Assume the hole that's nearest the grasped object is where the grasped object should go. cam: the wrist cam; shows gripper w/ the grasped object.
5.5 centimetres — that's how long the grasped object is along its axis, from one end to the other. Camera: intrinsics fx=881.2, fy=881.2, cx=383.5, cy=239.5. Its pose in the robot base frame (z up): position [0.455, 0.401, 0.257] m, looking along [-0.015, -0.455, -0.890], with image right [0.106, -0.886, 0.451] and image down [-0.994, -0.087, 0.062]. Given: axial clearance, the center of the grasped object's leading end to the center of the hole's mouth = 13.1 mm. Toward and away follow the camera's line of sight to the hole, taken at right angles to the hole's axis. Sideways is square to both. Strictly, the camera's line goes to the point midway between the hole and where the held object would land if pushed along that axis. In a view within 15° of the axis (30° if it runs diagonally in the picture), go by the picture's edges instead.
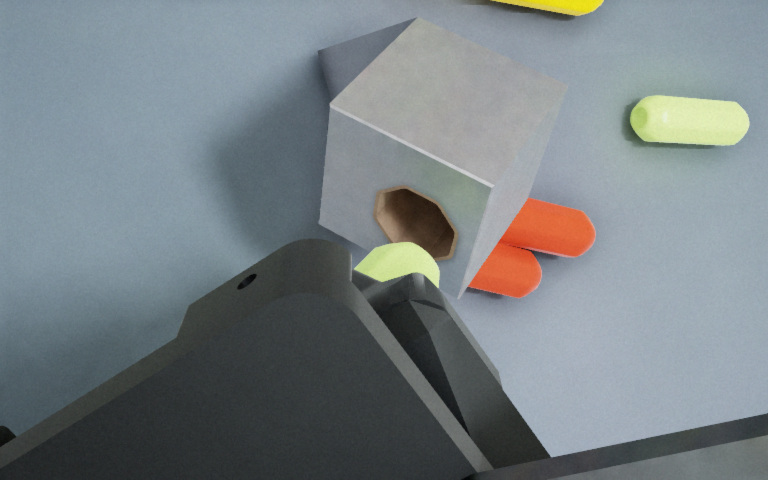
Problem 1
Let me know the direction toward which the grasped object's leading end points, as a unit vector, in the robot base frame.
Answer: [0.71, -0.70, -0.11]

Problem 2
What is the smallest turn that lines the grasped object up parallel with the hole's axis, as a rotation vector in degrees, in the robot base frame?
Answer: [10, 10, 0]

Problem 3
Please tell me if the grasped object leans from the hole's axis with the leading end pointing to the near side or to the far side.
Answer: Near side

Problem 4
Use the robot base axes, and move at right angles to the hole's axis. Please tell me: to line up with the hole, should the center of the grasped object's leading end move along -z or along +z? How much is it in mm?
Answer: 9 mm -z

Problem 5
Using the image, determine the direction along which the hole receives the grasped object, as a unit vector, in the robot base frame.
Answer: [0.66, -0.67, -0.34]

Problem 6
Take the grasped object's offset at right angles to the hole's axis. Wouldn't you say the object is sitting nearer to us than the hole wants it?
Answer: Yes

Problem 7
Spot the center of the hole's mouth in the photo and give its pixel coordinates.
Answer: (414, 225)

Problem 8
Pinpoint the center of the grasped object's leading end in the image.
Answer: (421, 259)

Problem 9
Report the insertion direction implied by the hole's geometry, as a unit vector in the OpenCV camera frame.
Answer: [0.51, -0.62, 0.60]

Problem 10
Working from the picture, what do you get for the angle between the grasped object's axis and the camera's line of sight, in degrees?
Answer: 65

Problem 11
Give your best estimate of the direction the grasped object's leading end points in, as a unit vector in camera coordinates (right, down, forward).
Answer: [0.65, -0.65, 0.40]

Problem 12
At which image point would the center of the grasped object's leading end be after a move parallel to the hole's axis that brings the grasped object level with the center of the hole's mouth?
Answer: (447, 224)

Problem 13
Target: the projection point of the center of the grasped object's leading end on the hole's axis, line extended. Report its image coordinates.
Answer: (387, 258)
